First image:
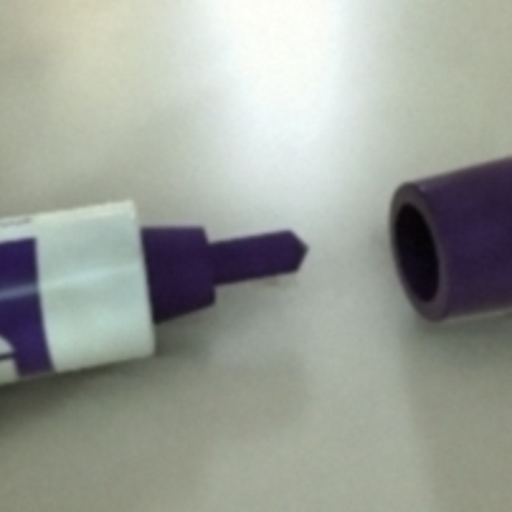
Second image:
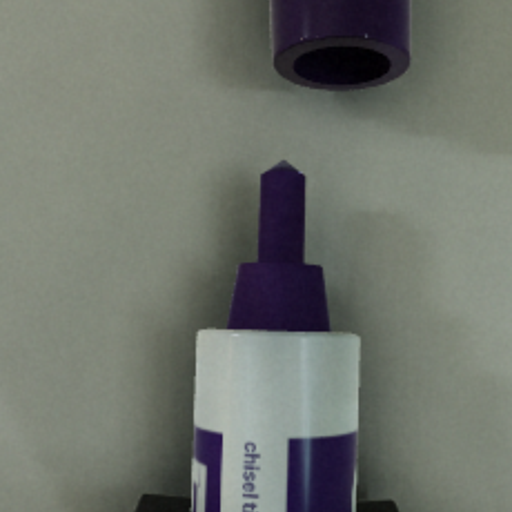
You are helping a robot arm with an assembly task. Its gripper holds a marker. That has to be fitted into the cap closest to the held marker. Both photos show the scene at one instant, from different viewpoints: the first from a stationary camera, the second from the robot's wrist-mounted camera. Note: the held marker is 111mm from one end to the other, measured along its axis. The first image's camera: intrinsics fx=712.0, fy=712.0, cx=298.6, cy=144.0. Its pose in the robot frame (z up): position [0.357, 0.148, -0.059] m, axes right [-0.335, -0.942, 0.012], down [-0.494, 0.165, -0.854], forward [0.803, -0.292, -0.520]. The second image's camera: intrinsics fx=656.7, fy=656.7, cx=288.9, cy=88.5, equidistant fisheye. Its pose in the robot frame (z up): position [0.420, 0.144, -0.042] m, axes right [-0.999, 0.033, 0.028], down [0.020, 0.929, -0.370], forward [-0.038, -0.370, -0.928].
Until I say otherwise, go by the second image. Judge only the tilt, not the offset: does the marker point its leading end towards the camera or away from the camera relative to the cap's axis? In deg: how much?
away, 1°
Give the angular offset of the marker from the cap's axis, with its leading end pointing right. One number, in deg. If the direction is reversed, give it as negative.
1
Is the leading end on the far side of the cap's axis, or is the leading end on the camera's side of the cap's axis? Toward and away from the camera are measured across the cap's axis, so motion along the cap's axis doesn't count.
far side
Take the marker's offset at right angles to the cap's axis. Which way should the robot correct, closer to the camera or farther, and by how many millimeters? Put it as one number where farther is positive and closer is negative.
-1.5 mm
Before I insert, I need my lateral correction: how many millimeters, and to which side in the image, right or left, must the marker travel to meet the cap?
6.5 mm, right
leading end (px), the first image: [309, 247]
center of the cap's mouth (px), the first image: [415, 252]
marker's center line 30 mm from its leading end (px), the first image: [40, 293]
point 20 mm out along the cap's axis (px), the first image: [241, 288]
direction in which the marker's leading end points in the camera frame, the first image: [0.96, -0.13, 0.25]
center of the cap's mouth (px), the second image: [342, 66]
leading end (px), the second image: [283, 159]
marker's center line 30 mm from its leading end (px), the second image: [275, 435]
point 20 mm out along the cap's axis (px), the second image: [344, 243]
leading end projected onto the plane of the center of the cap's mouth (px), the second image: [285, 72]
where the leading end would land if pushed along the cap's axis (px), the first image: [391, 231]
